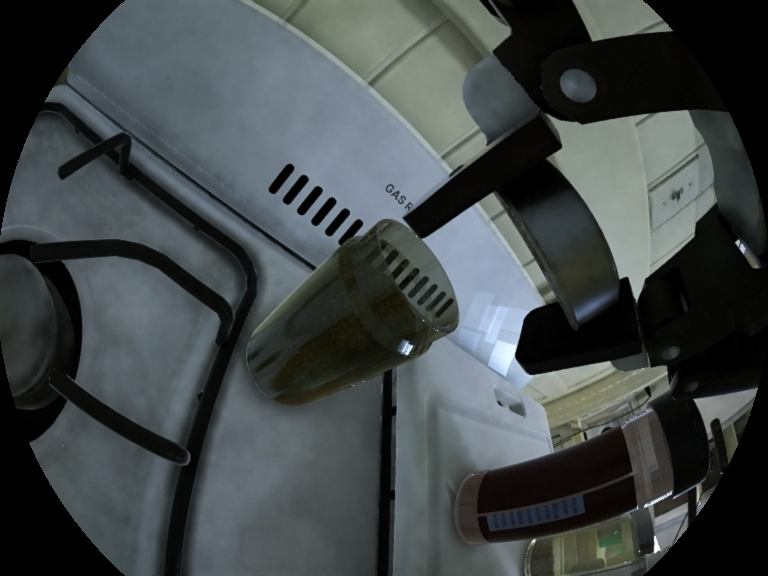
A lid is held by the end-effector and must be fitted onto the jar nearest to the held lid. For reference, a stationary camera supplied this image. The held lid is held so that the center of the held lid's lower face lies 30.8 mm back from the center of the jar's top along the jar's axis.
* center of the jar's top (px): [422, 271]
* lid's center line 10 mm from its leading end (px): [563, 232]
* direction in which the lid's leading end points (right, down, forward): [-0.72, 0.49, 0.49]
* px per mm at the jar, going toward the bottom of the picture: 3.3
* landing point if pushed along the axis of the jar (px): [440, 307]

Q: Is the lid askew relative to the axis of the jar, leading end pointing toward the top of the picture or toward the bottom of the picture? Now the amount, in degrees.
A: 0°

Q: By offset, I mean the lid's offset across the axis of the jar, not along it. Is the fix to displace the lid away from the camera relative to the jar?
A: Yes

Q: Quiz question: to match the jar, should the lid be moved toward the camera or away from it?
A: Away from it
